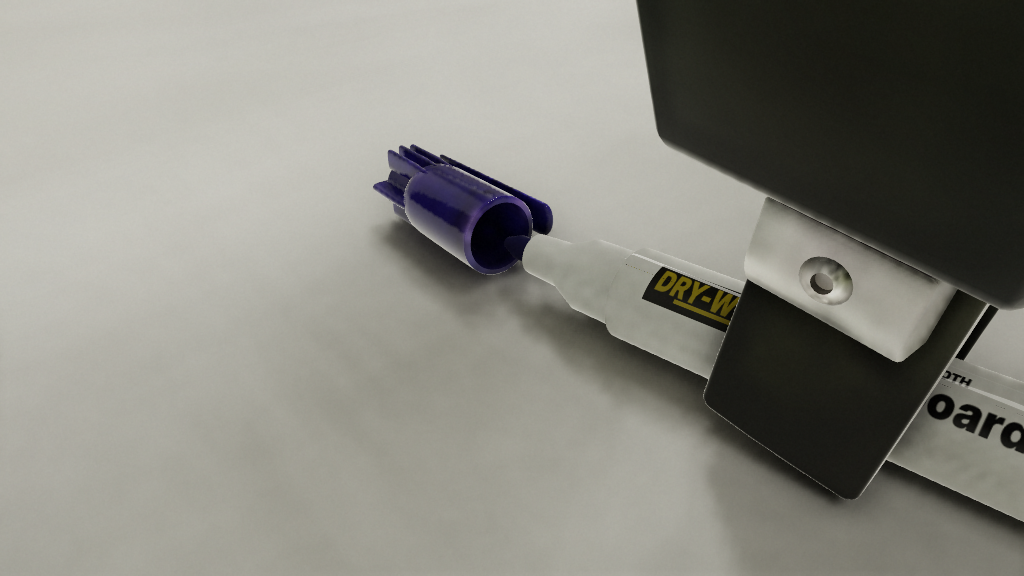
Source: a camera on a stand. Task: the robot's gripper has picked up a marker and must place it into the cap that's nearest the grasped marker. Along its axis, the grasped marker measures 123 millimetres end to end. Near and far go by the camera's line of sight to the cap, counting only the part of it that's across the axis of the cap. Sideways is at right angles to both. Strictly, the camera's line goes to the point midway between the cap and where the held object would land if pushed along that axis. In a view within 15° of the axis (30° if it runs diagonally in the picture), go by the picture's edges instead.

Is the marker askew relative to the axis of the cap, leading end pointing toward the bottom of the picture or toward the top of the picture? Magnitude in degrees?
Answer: down, 6°

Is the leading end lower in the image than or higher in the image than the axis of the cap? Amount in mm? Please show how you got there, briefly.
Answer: Leading end at (505, 241), cap at (500, 236)
Gap along the axis ≈ 2.3 mm
Pushed straight in, it lands at (498, 237)
Its miss has a component of 1.4 px toward the bottom of the picture
Scale that way ≈ 5.4 px/mm
Offset = 1.4 / 5.4 = 0.3 mm
Final answer: lower, 0.3 mm

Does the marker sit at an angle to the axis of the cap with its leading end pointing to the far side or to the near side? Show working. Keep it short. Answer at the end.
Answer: Leading end at (505, 241)
50 mm back along its center line: (758, 343)
If it were straight, that would be at (720, 367)
The difference has a component of 26.0 px to the far side
At about 3.63 px/mm, that's 26.0 / 3.63 = 7.2 mm
Its back end leans asin(7.2 / 50) = 8° that way, so its leading end points to the near side
Final answer: near side

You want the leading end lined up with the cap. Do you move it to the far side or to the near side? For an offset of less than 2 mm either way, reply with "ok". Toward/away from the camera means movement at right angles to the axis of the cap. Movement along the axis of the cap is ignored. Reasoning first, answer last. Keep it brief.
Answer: Leading end at (505, 241), cap at (500, 236)
Gap along the axis ≈ 2.3 mm
Pushed straight in, it lands at (498, 237)
Its miss has a component of 1.1 px to the near side
Scale that way ≈ 4.06 px/mm
Offset = 1.1 / 4.06 = 0.3 mm
Final answer: ok
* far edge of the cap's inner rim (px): (522, 249)
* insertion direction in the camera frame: [-0.58, -0.38, 0.72]
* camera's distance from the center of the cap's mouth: 13.8 cm
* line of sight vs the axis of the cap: 41°
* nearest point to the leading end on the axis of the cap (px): (507, 240)
